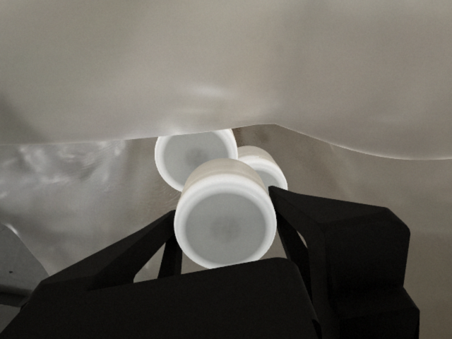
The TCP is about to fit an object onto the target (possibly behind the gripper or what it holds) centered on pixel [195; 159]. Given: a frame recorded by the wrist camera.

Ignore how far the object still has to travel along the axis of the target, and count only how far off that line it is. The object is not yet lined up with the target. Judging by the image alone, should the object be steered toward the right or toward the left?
Toward the left

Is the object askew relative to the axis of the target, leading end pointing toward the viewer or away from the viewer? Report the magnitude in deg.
4 degrees away

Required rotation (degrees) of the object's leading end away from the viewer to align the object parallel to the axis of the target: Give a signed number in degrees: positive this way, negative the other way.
-4

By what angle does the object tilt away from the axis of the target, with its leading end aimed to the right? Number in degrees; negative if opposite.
1

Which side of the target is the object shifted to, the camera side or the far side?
The far side, 25 mm.

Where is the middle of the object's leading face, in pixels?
(224, 198)

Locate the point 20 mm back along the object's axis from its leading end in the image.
(224, 212)

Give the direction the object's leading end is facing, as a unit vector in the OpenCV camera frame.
[-0.03, -0.29, 0.96]

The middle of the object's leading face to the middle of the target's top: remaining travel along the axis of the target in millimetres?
3 mm

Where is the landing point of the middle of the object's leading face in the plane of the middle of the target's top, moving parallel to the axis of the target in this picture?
(224, 196)

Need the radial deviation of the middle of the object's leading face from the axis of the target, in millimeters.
31
